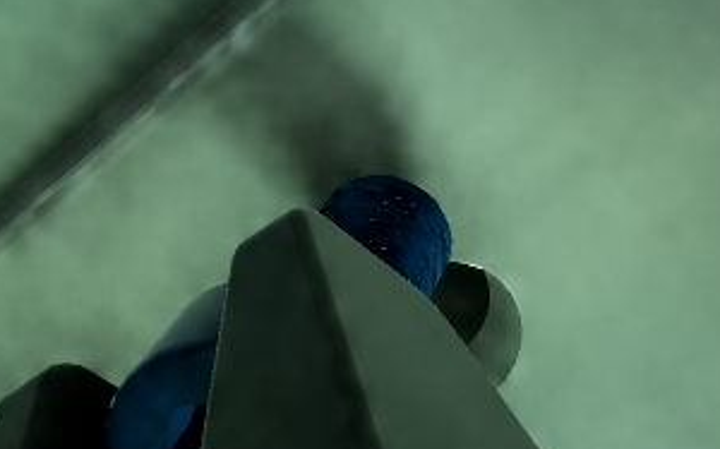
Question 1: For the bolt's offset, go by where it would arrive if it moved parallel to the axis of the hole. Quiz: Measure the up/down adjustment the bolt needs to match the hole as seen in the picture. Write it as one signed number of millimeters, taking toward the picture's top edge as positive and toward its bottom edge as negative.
-7 mm
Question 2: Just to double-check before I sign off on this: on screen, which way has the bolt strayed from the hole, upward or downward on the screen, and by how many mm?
Upward, 7 mm
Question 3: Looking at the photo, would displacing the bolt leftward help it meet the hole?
No
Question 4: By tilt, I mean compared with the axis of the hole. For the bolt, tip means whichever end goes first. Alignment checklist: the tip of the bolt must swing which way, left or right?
left
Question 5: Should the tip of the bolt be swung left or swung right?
It should be swung left.
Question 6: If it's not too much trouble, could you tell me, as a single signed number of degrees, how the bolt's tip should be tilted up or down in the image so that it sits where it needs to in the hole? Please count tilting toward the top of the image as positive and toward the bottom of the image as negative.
-15°
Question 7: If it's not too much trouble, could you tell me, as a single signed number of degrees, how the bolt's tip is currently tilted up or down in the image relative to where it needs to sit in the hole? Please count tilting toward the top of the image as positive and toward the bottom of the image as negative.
+15°
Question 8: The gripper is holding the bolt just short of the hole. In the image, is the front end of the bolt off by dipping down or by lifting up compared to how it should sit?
up
